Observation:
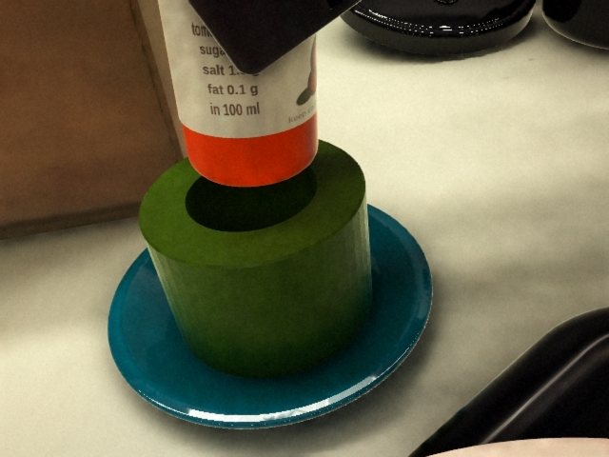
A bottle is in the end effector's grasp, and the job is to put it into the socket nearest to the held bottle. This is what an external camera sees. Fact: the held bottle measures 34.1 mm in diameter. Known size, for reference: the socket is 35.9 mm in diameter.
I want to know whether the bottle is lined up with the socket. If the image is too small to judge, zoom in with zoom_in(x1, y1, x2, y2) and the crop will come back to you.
zoom_in(160, 0, 420, 260)
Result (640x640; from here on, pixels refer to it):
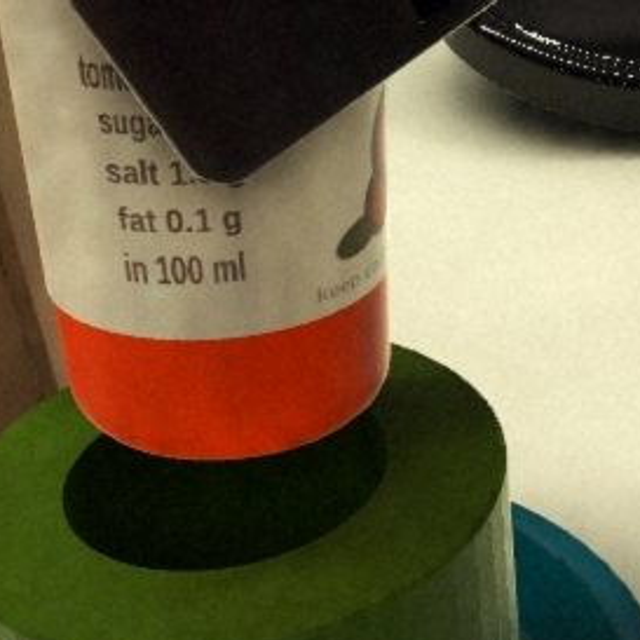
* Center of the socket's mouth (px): [225, 467]
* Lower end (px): [231, 391]
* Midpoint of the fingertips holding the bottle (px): [104, 25]
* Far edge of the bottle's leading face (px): [216, 326]
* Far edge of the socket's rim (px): [209, 386]
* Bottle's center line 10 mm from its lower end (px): [223, 304]
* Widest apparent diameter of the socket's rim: 331 px
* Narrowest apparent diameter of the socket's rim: 181 px
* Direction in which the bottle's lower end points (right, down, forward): [0.04, 0.81, 0.58]
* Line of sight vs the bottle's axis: 62°
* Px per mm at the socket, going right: 9.2
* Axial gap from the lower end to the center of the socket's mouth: 0.0087 m
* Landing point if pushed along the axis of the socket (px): [245, 459]
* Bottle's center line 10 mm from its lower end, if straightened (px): [214, 307]
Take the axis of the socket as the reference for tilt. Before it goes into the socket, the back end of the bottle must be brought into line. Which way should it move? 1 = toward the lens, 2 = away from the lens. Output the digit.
1
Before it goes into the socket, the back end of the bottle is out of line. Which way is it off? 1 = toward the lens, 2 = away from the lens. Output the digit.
2
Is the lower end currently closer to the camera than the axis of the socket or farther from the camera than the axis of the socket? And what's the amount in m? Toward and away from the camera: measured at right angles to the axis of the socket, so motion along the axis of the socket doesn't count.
0.0008 m farther
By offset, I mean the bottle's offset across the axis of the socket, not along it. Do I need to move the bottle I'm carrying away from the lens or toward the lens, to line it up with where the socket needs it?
I need to move it toward the lens.
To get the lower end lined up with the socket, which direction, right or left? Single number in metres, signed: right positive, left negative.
-0.0024
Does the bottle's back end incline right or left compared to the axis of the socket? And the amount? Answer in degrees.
5° right
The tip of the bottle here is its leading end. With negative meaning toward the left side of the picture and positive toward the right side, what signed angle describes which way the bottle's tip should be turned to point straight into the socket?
+5°
